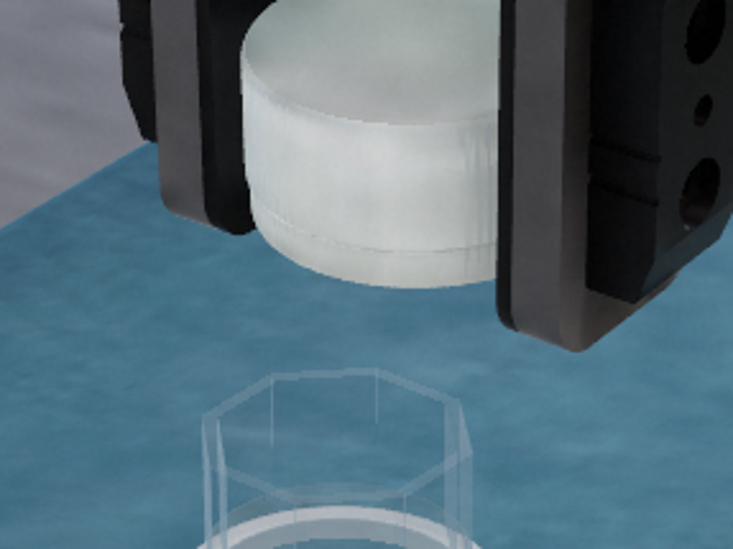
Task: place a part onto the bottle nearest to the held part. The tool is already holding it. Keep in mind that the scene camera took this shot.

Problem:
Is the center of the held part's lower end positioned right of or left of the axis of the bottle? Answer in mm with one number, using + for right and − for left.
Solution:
7.8
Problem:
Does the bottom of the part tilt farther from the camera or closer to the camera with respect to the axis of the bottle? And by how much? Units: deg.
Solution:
farther, 2 degrees
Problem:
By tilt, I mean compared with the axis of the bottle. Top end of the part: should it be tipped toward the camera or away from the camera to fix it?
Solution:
away
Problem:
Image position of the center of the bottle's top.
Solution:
[336, 434]
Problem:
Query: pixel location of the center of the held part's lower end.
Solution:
[421, 203]
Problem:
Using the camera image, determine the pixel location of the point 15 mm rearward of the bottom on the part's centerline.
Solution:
[418, 55]
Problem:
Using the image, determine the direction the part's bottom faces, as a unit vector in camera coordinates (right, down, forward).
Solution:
[0.00, 0.86, 0.50]
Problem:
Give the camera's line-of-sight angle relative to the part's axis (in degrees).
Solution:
61 degrees
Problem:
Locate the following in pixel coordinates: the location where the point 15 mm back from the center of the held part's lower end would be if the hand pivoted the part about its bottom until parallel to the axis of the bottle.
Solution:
[421, 52]
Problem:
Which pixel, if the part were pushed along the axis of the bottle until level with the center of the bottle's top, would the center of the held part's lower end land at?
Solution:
[421, 434]
